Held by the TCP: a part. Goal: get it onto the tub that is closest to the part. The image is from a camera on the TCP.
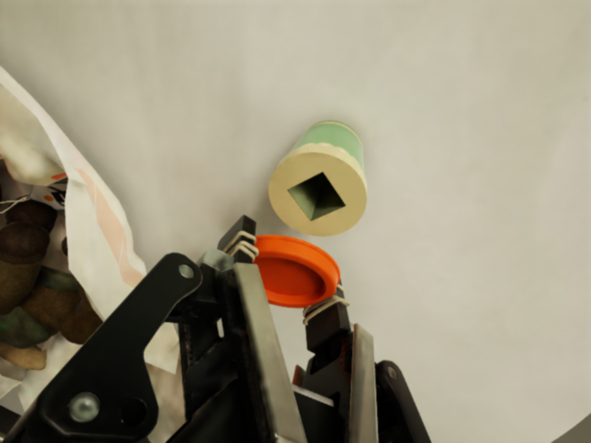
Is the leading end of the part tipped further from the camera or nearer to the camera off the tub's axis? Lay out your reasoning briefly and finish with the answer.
Leading end at (285, 269)
10 mm back along its center line: (281, 287)
If it were straight, that would be at (280, 284)
The difference has a component of 3.1 px further from the camera
At about 1.48 px/mm, that's 3.1 / 1.48 = 2.1 mm
Its rear end leans asin(2.1 / 10) = 12° that way, so its leading end points nearer to the camera
=> nearer
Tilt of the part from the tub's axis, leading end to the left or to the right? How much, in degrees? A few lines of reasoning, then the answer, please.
Leading end at (285, 269)
10 mm back along its center line: (281, 287)
If it were straight, that would be at (280, 284)
The difference has a component of 1.8 px to the right
At about 2.22 px/mm, that's 1.8 / 2.22 = 0.8 mm
Its rear end leans asin(0.8 / 10) = 5° that way, so its leading end points to the left
=> left, 5°
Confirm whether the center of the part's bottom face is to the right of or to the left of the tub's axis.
left
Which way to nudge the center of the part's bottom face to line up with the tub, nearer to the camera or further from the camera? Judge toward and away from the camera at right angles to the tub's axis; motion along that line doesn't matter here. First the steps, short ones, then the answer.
Leading end at (285, 269), tub at (316, 197)
Gap along the axis ≈ 22.4 mm
Pushed straight on, it lands at (295, 239)
Its miss has a component of 45.7 px further from the camera
Scale that way ≈ 1.6 px/mm
Offset = 45.7 / 1.6 = 28.6 mm
=> nearer
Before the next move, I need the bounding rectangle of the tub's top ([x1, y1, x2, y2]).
[268, 152, 366, 236]
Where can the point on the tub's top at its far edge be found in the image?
(304, 233)
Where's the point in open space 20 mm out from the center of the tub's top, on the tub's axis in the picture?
(308, 223)
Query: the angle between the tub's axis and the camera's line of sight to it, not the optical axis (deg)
34°
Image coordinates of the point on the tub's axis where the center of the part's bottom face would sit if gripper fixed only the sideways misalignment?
(307, 226)
